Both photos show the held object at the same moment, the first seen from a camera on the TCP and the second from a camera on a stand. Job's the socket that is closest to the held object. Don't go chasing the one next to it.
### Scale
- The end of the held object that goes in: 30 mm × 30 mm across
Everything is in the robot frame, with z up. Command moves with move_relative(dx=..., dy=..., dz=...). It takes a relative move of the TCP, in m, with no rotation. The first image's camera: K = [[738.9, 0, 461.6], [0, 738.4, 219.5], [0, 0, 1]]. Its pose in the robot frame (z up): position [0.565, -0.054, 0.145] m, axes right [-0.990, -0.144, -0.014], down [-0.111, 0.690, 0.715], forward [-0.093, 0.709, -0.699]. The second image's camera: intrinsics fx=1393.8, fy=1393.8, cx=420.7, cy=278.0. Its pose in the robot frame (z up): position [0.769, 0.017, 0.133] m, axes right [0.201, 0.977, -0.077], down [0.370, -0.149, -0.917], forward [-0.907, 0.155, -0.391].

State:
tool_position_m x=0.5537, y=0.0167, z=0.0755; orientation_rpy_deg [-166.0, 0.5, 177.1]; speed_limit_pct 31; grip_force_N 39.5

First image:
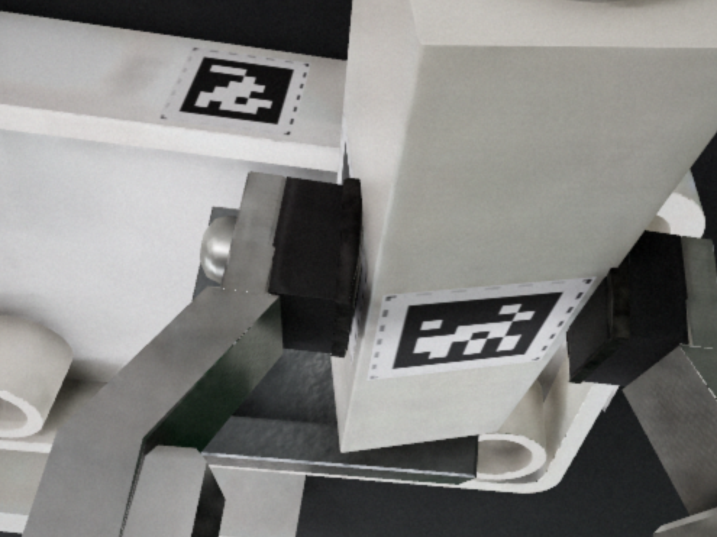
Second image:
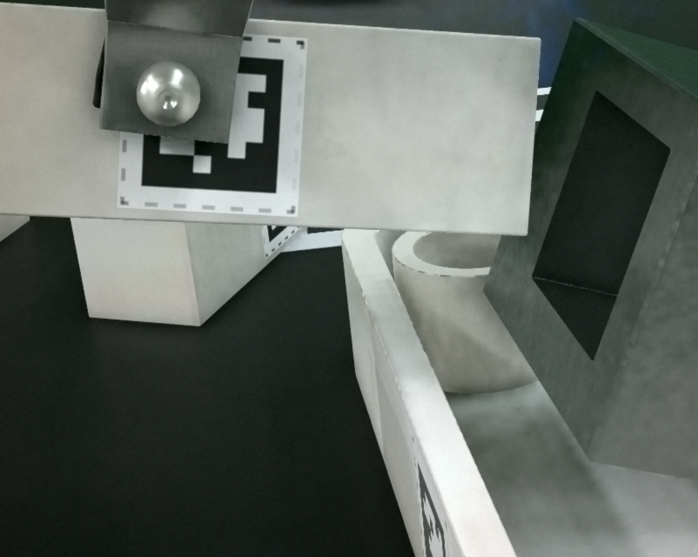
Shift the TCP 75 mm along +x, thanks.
move_relative(dx=0.0750, dy=0.0000, dz=0.0000)

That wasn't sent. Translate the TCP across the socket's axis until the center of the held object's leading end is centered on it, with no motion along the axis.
move_relative(dx=0.0210, dy=-0.0020, dz=-0.0050)
